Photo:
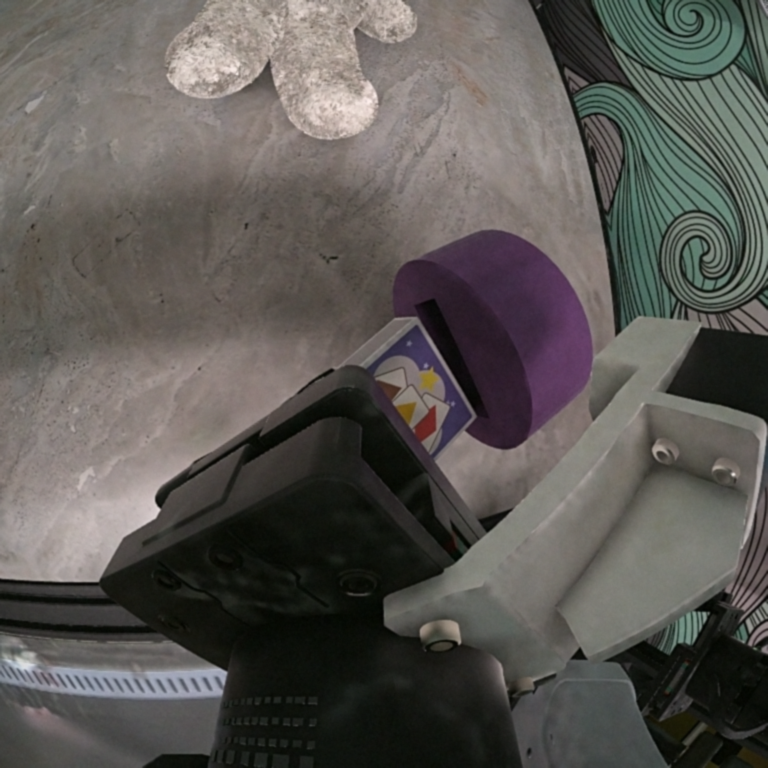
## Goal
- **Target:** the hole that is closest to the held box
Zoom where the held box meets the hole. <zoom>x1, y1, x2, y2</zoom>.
<zoom>320, 260, 530, 470</zoom>
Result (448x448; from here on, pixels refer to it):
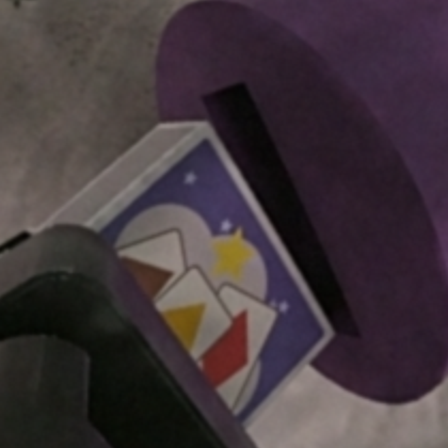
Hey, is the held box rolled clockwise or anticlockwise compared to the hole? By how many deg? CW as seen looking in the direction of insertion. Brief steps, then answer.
Across its leading end, its midline runs from (184, 119) to (311, 325)
Matched to the hole, that would run from (174, 121) to (322, 327)
So it's rolled about 9° clockwise
=> 9° clockwise
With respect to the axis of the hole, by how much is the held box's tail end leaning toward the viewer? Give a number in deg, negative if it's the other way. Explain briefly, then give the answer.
Leading end at (253, 229)
20 mm back along its center line: (186, 293)
If it were straight, that would be at (173, 277)
The difference has a component of 0.8 px toward the viewer
At about 1.46 px/mm, that's 0.8 / 1.46 = 0.5 mm
Its tail end leans asin(0.5 / 20) = 1° that way, so its leading end points away from the viewer
=> 1
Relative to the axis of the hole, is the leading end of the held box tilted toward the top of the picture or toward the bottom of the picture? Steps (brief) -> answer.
Leading end at (253, 229)
20 mm back along its center line: (186, 293)
If it were straight, that would be at (173, 277)
The difference has a component of 19.8 px toward the bottom of the picture
At about 5.06 px/mm, that's 19.8 / 5.06 = 3.9 mm
Its tail end leans asin(3.9 / 20) = 11° that way, so its leading end points toward the top of the picture
=> up
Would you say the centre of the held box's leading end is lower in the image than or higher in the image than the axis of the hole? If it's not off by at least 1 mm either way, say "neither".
neither
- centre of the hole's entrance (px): (281, 215)
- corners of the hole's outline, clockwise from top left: (200, 96), (244, 81), (363, 339), (310, 326)
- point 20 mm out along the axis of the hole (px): (204, 262)
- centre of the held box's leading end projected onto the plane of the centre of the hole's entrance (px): (280, 212)
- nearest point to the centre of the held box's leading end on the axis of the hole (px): (254, 231)
